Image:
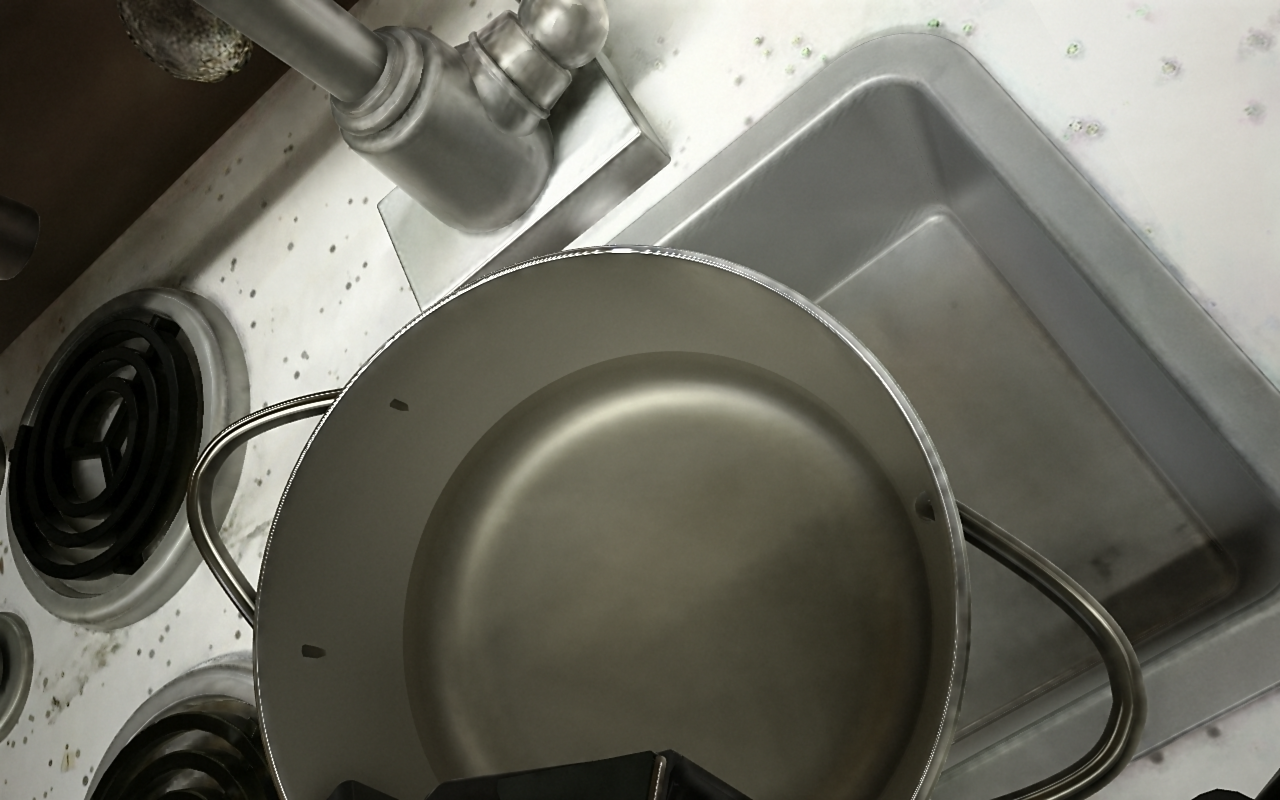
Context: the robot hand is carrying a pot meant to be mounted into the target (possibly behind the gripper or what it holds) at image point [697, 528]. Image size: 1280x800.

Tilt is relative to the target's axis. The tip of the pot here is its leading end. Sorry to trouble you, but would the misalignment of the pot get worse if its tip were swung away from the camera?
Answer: Yes

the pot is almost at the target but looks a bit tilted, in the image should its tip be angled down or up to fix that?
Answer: its tip should be angled up.

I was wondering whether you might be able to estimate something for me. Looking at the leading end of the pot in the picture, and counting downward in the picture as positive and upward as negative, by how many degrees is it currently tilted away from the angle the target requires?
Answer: +4°

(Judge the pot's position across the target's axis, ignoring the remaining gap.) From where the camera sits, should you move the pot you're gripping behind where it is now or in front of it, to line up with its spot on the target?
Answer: Behind
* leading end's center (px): [667, 617]
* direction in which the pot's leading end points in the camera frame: [0.29, 0.28, 0.92]
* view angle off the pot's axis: 16°
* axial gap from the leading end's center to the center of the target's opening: 30.1 mm
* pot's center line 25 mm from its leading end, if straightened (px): [612, 611]
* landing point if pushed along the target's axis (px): [722, 624]
